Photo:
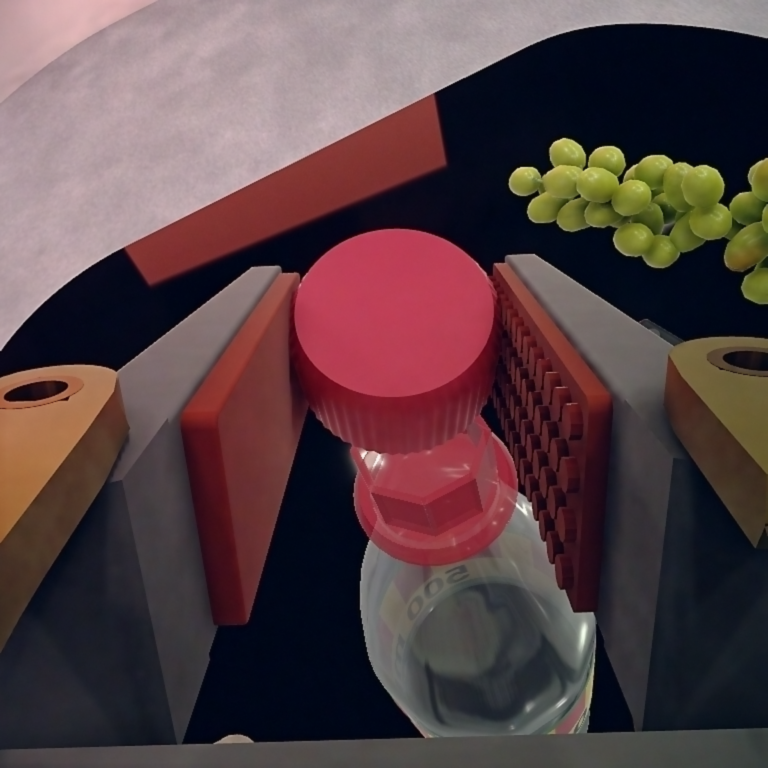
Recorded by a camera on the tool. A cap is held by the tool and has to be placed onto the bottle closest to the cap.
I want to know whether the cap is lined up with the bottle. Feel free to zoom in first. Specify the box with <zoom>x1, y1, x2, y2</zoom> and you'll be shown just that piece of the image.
<zoom>200, 180, 610, 590</zoom>
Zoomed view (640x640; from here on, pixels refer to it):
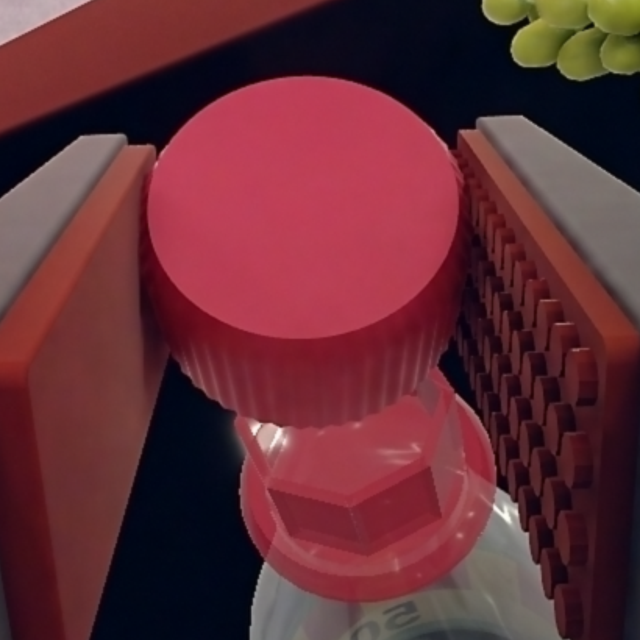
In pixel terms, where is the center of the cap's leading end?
(307, 287)
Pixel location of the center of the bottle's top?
(342, 407)
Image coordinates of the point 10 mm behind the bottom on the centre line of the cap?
(304, 235)
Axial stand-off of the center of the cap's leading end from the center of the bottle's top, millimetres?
19.0 mm
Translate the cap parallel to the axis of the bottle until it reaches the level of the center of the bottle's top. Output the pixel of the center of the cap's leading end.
(341, 389)
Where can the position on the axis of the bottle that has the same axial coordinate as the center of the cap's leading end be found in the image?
(308, 305)
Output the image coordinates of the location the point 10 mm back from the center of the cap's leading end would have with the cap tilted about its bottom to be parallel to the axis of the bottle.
(286, 221)
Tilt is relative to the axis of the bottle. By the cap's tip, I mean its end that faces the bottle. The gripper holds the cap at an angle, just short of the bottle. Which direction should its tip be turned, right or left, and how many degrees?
Right, 7 degrees
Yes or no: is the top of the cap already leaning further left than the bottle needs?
no
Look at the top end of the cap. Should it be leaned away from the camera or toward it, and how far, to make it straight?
Away from the camera, 12 degrees
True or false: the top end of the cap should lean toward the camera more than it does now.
False
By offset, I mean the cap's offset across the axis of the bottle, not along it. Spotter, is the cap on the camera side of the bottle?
No
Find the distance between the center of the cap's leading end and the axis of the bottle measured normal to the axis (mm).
2.3 mm
